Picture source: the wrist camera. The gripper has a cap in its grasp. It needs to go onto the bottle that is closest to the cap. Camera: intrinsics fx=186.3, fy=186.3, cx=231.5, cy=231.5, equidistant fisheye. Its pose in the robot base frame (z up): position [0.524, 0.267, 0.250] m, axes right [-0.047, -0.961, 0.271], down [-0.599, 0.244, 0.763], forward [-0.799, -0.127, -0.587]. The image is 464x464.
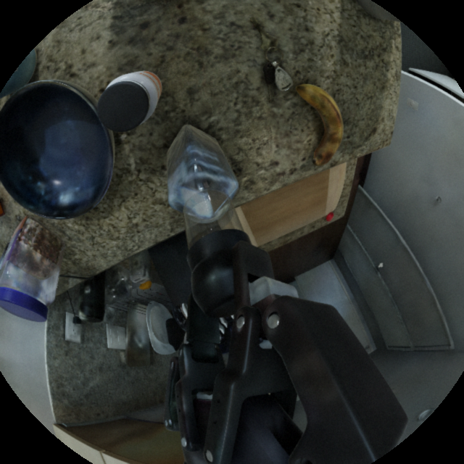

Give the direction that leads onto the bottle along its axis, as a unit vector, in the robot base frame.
[0.00, 0.00, -1.00]
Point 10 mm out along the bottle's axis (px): x=221, y=257
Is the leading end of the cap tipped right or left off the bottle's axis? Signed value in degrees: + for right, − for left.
-4
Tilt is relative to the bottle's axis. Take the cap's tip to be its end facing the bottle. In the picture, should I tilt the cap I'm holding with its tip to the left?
No
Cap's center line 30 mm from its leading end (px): x=233, y=288
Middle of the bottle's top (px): x=218, y=246
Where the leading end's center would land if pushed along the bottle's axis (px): x=217, y=244
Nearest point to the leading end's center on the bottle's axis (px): x=220, y=252
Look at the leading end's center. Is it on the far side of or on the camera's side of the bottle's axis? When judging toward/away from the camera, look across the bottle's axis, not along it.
Camera's side
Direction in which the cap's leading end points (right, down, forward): [-0.34, -0.73, 0.59]
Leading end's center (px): x=219, y=251
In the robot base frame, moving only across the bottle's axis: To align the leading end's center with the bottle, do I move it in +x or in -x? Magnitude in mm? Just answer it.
-x, 2.3 mm
